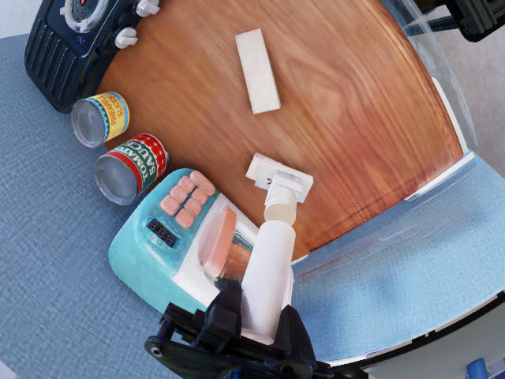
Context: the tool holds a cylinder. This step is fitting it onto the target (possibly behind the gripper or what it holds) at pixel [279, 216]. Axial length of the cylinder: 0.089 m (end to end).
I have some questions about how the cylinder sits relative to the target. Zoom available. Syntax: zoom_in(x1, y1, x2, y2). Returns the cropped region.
zoom_in(150, 129, 400, 379)
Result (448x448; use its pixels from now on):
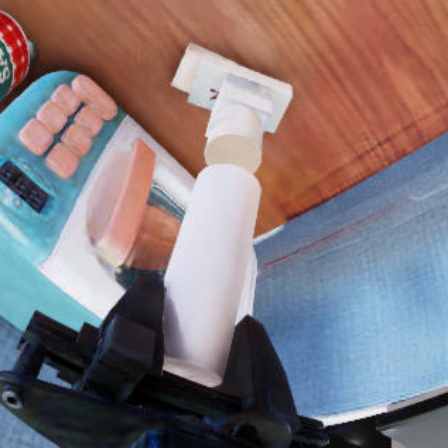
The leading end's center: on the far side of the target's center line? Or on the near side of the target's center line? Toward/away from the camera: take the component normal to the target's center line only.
near side
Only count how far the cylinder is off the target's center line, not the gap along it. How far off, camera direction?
5 mm too close to the camera.
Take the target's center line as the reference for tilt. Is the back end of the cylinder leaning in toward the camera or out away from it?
away
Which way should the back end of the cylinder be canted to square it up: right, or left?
It should be canted right.
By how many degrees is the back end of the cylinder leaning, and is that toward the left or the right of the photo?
4°, toward the left.
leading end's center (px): (228, 186)
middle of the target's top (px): (232, 157)
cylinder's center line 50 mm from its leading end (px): (204, 280)
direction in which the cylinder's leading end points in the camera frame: [0.25, -0.60, 0.76]
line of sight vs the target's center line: 35°
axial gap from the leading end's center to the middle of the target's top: 30 mm
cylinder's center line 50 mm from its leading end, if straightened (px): (214, 270)
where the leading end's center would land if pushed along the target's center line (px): (234, 150)
